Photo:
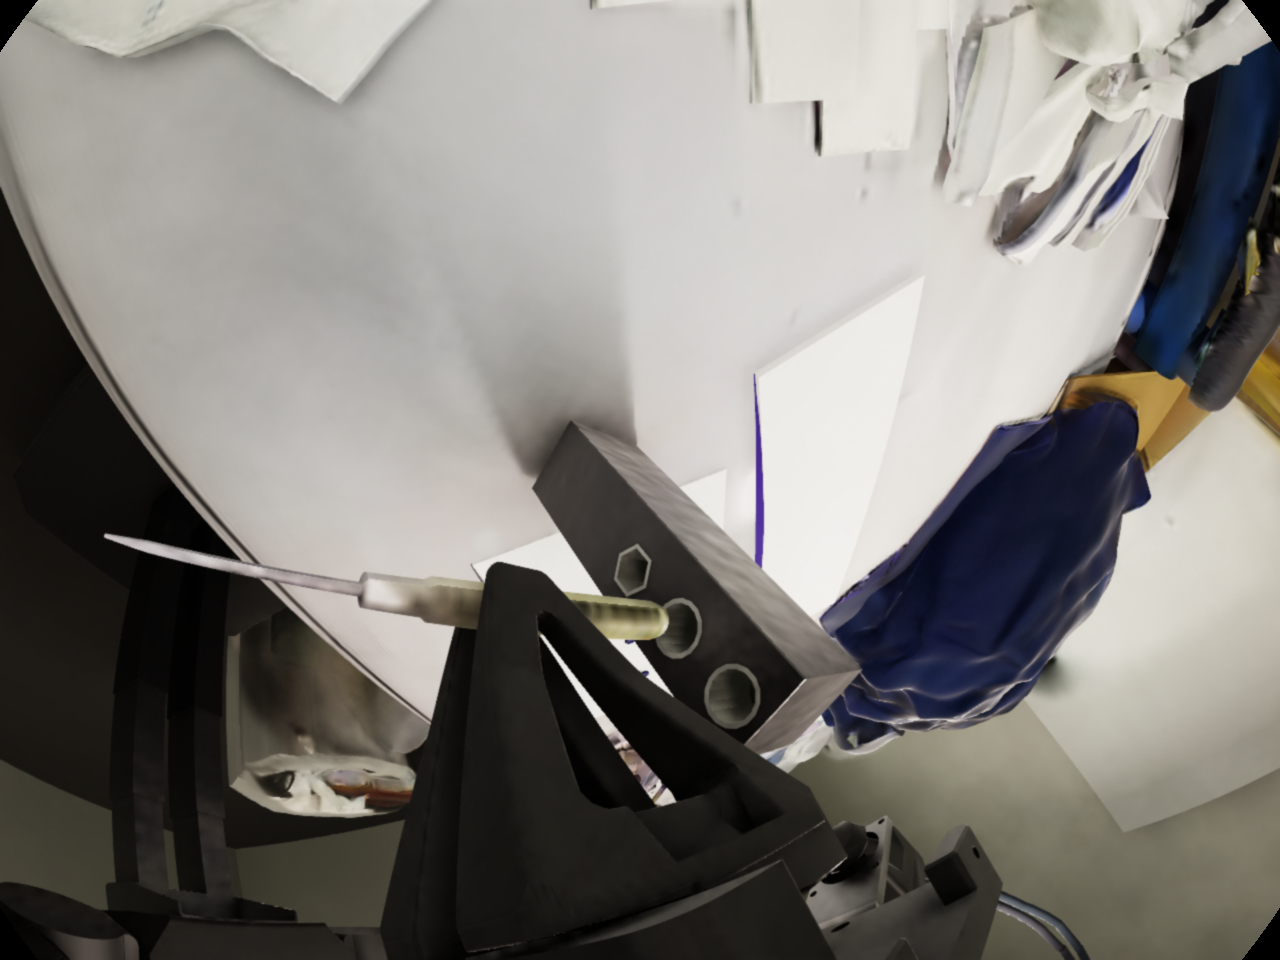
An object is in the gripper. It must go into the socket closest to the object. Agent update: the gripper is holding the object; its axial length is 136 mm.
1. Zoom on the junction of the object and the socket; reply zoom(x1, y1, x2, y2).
zoom(530, 520, 700, 690)
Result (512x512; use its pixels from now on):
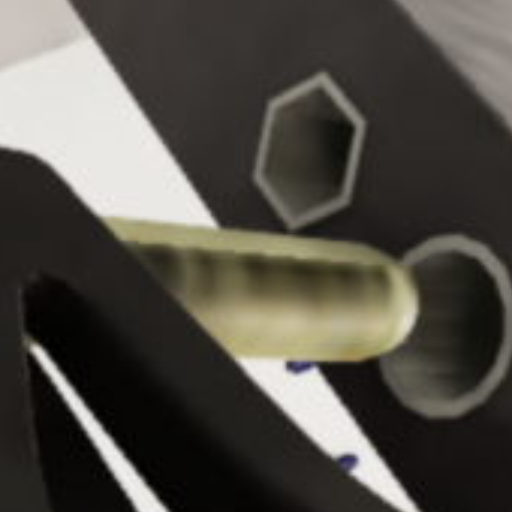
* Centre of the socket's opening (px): (443, 326)
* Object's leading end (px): (390, 305)
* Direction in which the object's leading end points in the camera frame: [0.66, 0.24, 0.71]
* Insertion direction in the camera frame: [0.70, 0.24, 0.67]
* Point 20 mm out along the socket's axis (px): (297, 317)
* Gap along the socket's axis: 6 mm
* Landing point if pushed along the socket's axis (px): (428, 307)
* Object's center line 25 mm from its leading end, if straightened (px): (192, 289)
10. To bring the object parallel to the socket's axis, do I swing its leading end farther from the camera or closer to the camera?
Closer
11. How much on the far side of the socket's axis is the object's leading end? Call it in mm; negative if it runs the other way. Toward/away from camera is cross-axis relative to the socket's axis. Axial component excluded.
2
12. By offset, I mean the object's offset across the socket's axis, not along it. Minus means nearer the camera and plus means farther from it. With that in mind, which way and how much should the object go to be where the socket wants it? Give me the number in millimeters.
-2 mm
